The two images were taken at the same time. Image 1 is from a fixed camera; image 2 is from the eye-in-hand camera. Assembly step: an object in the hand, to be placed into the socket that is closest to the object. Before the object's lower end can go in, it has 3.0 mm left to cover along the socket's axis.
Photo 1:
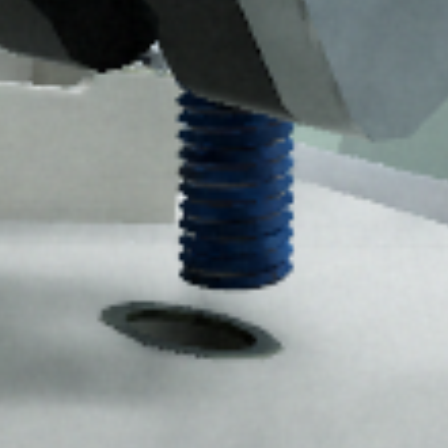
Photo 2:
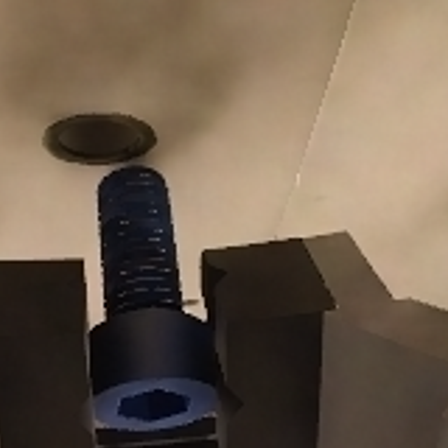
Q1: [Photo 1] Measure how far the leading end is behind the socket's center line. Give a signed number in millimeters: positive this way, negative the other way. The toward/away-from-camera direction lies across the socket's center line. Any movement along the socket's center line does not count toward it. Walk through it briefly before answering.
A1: Photo 1: leading end at [235, 272], socket at [190, 329]
Photo 2: leading end at [132, 188], socket at [99, 140]
Let g be the gap along the axis, d the offset away from photo 1's camera, and s the offset to the right in photo 1
s ≈ 2.4 mm
In photo 1 it looks 4.6 mm out along the axis: 0.97 g + 0.25 d = 4.6
In photo 2 it looks 3.5 mm across the axis (right is positive): 0.72 d - 0.69 s = 3.5
Solving: g = 2.9 mm, d = 7.2 mm
So: 7.2
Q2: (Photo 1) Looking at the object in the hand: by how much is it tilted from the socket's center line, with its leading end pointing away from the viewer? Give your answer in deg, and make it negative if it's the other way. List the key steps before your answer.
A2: If it were straight, the object would be seen about 78° from end-on
It's seen about 71° from end-on
Its back end leans 78 - 71 = 7° toward the viewer, so its leading end points away from the viewer
So: 7
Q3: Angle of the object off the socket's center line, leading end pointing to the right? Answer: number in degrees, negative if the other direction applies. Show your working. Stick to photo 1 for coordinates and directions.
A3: Leading end at [235, 272]
10 mm back along its center line: [235, 137]
If it were straight, that would be at [260, 135]
The difference has a component of 24.5 px to the left
At about 14.32 px/mm, that's 24.5 / 14.32 = 1.7 mm
Its back end leans asin(1.7 / 10) = 10° that way, so its leading end points to the right
So: 10
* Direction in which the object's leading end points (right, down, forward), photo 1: [0.03, 0.96, 0.28]
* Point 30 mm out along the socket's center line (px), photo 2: [112, 405]
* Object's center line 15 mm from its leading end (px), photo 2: [143, 297]
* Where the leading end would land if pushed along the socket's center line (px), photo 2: [130, 165]
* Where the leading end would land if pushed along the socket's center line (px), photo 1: [228, 311]
